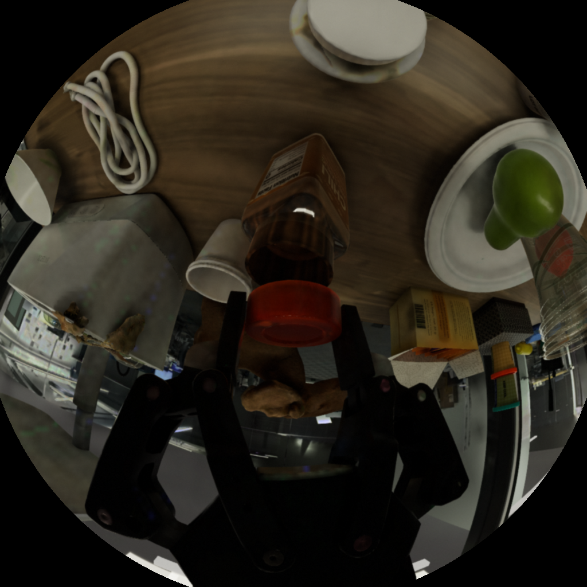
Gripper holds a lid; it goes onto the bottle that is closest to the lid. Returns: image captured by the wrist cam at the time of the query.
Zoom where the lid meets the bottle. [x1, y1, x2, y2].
[210, 220, 370, 380]
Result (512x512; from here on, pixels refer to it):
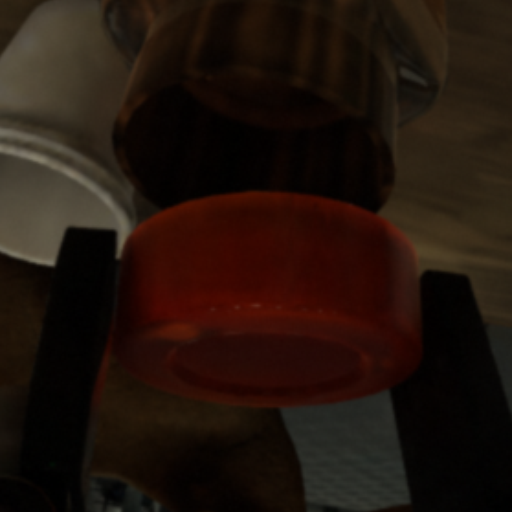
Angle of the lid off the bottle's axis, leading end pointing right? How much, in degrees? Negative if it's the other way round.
-7
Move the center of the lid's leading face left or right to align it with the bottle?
Left
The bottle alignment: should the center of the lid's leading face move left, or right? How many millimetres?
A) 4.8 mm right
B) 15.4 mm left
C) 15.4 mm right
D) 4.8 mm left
D
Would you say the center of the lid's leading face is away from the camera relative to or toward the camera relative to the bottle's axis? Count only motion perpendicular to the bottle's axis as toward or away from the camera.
Away
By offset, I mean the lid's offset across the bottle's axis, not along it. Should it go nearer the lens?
Yes
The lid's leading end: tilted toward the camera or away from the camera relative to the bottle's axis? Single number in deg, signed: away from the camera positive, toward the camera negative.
-1
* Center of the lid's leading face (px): (269, 271)
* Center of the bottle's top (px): (251, 168)
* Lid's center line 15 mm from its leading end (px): (267, 367)
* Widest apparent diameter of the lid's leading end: 296 px
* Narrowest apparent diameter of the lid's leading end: 136 px
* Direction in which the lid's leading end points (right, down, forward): [0.02, -0.87, 0.49]
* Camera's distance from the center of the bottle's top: 8.9 cm
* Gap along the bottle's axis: 4.7 mm
